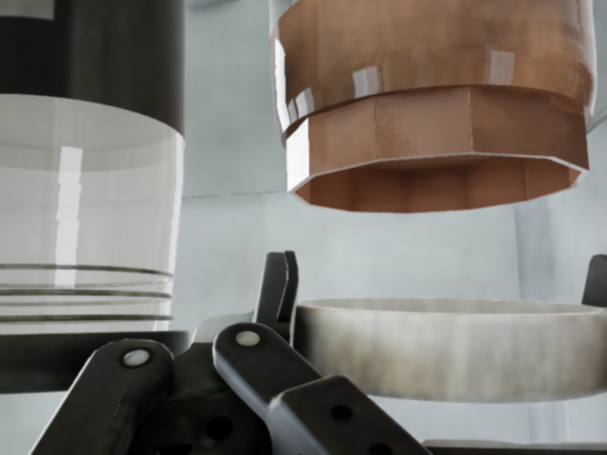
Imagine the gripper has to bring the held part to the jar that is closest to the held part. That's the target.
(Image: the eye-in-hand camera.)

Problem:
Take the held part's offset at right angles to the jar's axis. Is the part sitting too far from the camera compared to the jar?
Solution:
Yes

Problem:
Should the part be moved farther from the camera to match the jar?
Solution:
No

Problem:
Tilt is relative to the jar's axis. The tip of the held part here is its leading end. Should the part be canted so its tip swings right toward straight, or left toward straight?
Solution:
Left

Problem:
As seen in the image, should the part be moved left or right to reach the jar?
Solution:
Left

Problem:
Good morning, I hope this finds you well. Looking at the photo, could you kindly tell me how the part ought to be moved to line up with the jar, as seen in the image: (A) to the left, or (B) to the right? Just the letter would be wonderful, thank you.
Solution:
A

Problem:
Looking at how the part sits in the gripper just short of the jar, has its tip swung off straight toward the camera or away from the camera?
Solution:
Its tip has swung 4° toward the camera.
